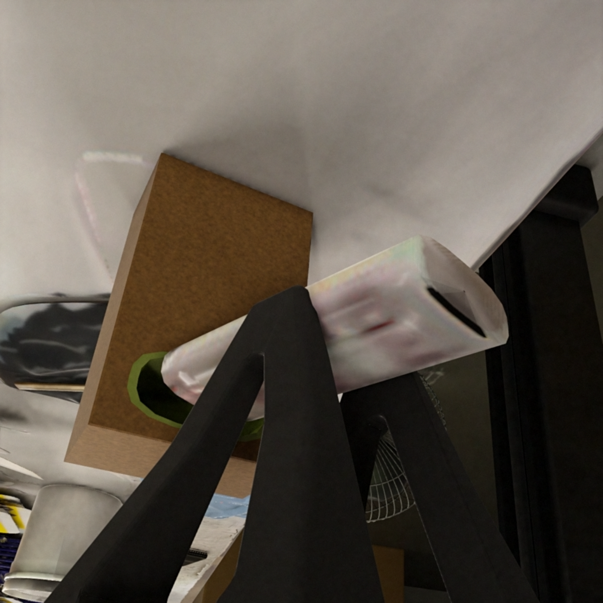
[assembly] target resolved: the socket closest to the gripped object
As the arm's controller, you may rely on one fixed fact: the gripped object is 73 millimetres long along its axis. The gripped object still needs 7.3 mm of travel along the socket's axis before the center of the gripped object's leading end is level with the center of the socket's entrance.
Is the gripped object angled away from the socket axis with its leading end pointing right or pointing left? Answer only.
Left
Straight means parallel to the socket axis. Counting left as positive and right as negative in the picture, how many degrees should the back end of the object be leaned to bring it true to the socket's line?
18°
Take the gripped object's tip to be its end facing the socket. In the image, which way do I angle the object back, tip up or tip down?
Tip down
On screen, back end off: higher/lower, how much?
Lower, 2°
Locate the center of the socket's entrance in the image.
(204, 396)
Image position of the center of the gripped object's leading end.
(212, 386)
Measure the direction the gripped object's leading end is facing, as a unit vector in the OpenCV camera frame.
[-0.71, 0.32, 0.63]
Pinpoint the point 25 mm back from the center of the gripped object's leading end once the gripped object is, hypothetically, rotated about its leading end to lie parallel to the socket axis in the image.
(251, 347)
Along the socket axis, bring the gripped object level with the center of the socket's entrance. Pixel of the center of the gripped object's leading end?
(202, 396)
